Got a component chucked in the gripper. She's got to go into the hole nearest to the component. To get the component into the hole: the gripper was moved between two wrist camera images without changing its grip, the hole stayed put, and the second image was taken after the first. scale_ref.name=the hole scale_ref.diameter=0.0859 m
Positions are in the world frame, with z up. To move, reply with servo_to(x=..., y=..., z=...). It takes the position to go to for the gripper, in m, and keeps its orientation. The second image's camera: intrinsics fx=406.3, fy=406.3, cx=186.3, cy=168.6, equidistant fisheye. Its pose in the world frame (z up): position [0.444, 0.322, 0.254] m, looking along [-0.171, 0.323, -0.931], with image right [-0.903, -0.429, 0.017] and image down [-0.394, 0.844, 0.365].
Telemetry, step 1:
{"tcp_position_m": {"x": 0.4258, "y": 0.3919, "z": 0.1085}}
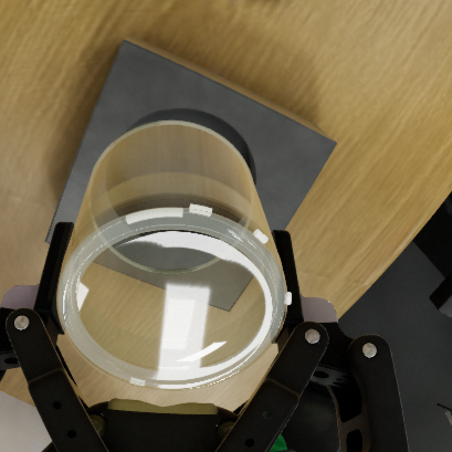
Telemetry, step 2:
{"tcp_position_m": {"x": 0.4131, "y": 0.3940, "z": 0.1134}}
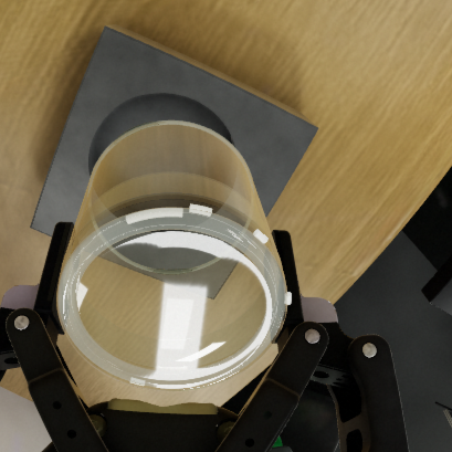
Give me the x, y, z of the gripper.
{"x": 0.4131, "y": 0.3940, "z": 0.1134}
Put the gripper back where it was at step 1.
servo_to(x=0.4258, y=0.3919, z=0.1085)
